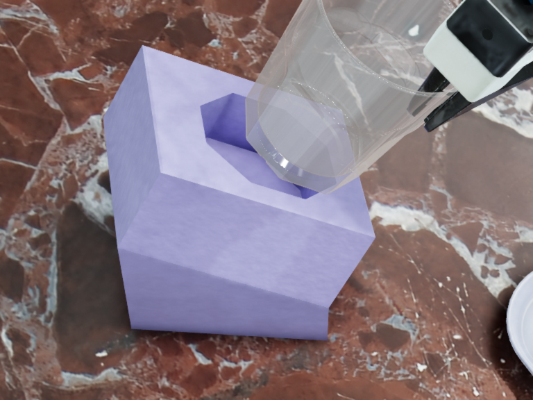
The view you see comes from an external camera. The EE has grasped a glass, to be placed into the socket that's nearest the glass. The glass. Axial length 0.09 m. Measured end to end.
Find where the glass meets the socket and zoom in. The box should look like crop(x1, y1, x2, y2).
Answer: crop(120, 0, 420, 300)
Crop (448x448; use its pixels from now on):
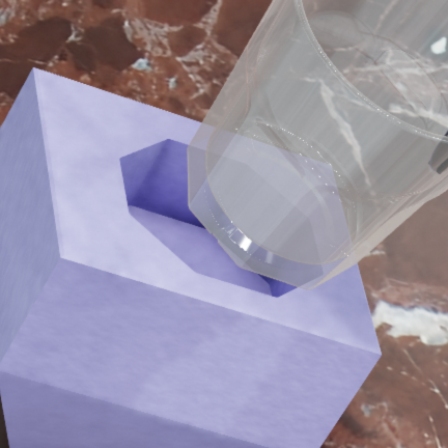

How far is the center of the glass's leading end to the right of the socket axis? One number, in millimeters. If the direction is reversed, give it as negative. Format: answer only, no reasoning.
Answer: 11.8

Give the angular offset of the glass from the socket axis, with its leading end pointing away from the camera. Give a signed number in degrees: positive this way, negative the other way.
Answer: 11

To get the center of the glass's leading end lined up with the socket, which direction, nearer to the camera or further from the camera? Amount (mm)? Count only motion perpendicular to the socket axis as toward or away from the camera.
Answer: 7.0 mm nearer

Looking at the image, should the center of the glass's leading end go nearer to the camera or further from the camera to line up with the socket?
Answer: Nearer

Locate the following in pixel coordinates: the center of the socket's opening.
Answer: (221,216)

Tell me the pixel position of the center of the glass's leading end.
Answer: (269,208)

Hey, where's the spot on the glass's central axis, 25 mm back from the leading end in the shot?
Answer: (307,162)

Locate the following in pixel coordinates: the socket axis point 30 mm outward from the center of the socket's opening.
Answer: (264,146)

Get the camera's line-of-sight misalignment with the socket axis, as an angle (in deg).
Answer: 60

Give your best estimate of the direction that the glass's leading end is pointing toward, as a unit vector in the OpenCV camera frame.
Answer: [-0.47, 0.57, 0.67]

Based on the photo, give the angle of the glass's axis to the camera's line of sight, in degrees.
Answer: 50

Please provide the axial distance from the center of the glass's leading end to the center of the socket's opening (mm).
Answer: 7.6

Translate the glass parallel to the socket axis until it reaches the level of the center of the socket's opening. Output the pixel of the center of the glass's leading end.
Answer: (258,226)

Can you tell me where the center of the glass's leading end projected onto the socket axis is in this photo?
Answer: (232,198)

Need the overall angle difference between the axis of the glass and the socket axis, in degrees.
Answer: 12
